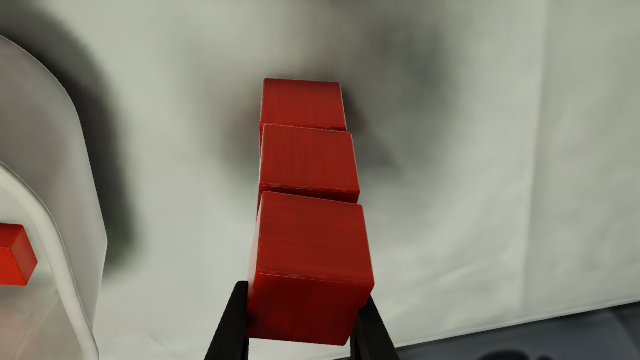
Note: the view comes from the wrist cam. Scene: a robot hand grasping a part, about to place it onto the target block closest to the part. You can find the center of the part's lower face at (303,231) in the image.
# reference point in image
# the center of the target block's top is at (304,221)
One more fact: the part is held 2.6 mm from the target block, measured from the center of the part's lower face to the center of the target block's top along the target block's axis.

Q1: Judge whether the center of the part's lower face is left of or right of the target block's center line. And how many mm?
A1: Left, 0.3 mm

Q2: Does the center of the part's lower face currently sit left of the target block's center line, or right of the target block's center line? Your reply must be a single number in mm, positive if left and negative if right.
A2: 0.3

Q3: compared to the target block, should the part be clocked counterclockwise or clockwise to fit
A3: counterclockwise

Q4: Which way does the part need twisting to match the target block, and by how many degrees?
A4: Counterclockwise, 4°

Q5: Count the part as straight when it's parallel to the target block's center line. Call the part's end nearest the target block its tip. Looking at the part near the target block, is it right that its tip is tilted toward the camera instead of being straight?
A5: No

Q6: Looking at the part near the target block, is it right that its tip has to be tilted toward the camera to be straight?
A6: Yes

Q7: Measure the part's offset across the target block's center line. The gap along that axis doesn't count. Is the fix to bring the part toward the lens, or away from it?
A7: Toward the lens, 1.6 mm.

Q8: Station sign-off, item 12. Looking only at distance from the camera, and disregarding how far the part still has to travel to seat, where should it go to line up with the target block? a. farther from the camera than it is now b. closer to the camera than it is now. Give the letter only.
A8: b

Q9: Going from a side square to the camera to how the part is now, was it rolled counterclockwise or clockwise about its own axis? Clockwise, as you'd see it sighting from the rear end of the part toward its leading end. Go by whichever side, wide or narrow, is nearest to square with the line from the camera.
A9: Clockwise

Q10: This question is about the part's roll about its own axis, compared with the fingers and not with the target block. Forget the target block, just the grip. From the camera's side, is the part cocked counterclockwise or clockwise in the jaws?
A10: clockwise

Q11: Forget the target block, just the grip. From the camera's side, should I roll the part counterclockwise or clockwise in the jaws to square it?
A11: counterclockwise

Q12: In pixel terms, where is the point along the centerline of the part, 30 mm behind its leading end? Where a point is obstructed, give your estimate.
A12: (304,310)

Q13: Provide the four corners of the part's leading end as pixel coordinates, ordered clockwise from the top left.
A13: (262,188), (363,203), (338,266), (249,256)

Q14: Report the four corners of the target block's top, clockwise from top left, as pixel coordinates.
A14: (258,183), (361,191), (342,254), (252,249)

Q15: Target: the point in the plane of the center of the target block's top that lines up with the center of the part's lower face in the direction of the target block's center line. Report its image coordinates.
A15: (303,225)

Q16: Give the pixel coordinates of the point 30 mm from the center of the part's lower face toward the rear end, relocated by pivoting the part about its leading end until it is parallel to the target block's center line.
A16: (306,312)

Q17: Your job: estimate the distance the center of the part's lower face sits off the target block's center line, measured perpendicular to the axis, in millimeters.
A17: 1.6 mm
